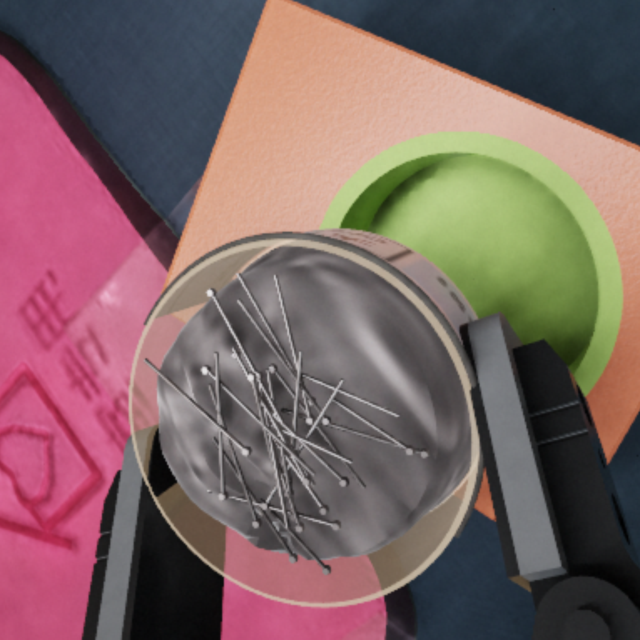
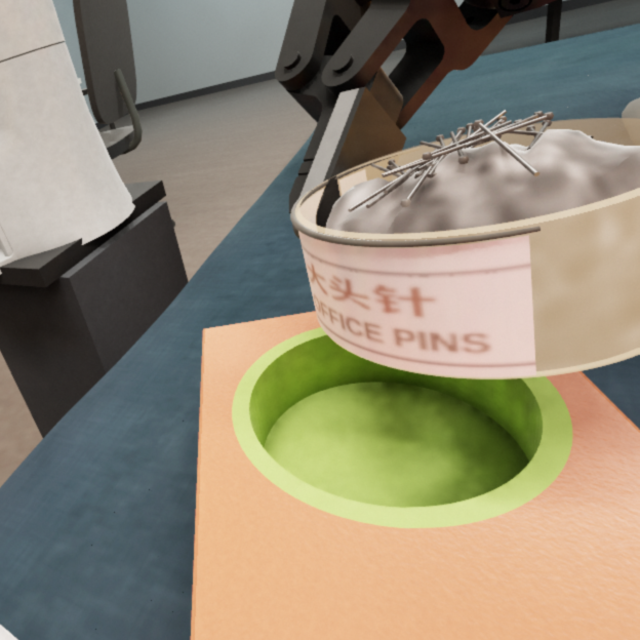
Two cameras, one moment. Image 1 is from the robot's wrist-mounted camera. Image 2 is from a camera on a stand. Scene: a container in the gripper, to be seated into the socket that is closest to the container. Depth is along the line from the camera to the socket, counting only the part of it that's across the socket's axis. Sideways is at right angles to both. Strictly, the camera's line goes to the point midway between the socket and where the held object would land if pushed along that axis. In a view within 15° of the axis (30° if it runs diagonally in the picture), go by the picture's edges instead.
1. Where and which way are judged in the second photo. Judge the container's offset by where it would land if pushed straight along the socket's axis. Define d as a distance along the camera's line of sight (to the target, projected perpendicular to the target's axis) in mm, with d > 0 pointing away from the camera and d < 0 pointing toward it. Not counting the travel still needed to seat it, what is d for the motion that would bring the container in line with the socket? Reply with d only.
1.4
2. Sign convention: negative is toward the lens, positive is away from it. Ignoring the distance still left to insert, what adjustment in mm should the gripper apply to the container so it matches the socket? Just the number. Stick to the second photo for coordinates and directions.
1.4
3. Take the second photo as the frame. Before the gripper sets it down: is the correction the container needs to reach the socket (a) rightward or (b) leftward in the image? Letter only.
b
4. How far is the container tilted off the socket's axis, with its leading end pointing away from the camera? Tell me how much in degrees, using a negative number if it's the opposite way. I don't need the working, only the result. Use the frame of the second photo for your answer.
-4
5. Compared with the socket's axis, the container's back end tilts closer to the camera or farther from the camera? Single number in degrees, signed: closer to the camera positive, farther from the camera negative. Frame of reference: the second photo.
-4
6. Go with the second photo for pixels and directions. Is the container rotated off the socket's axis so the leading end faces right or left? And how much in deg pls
Right, 4°
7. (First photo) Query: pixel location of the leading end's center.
(341, 381)
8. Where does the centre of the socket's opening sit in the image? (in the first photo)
(452, 291)
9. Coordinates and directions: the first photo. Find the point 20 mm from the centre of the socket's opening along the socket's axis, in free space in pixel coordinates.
(425, 307)
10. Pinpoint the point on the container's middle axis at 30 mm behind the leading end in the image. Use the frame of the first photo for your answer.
(275, 438)
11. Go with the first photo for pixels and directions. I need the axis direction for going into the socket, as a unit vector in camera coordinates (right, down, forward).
[0.38, -0.08, 0.92]
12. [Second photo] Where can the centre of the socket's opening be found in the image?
(377, 399)
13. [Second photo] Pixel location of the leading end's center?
(473, 293)
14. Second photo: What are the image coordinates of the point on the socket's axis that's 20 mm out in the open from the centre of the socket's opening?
(371, 332)
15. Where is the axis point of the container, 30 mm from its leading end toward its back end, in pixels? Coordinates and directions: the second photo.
(459, 144)
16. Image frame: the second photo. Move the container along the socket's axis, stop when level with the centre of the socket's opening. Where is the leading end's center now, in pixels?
(472, 409)
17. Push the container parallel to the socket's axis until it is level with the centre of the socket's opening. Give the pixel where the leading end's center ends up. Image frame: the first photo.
(395, 344)
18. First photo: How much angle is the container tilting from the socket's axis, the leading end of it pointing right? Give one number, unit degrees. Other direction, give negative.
-6
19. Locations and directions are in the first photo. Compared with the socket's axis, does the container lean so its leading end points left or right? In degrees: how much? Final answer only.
Left, 6°
